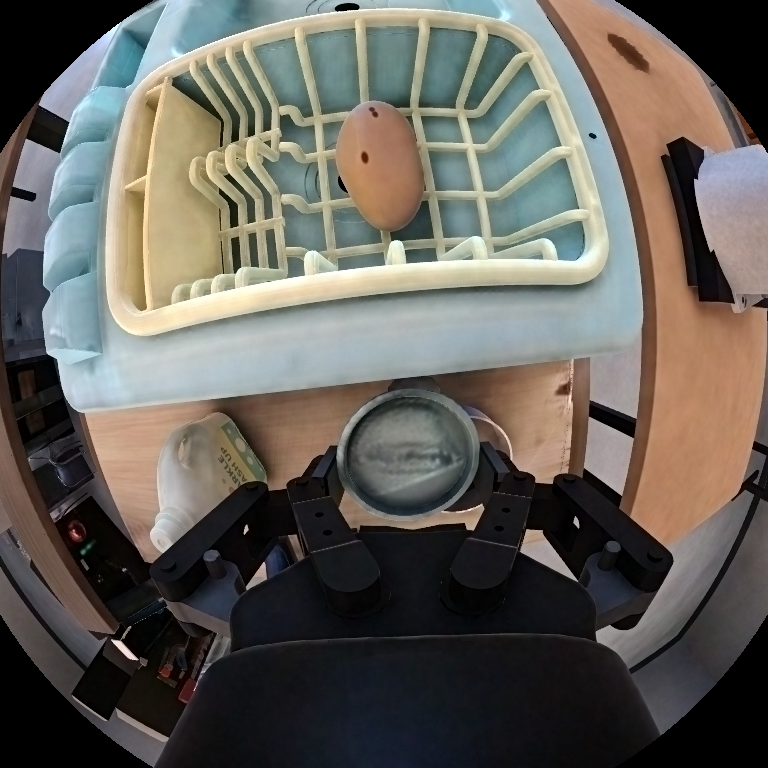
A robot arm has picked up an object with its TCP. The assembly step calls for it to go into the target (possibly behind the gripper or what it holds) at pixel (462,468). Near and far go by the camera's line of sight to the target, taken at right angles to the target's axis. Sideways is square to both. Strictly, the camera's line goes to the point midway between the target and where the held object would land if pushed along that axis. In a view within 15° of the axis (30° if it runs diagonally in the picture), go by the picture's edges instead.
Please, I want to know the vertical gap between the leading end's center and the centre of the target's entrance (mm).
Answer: 18 mm

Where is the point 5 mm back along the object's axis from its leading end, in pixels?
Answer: [409, 458]

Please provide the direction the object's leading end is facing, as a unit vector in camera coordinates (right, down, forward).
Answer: [-0.05, -0.18, 0.98]

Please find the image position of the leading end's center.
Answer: [408, 453]

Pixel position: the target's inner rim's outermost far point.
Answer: [479, 505]

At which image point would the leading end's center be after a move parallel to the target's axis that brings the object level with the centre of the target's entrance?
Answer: [403, 439]

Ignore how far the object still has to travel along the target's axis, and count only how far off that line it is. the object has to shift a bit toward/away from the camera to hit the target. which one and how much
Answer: away, 32 mm

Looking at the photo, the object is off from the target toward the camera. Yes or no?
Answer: Yes

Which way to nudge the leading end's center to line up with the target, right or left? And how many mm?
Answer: Right, 22 mm

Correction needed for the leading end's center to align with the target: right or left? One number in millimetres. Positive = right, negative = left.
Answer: 22

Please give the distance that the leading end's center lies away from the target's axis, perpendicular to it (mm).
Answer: 38 mm
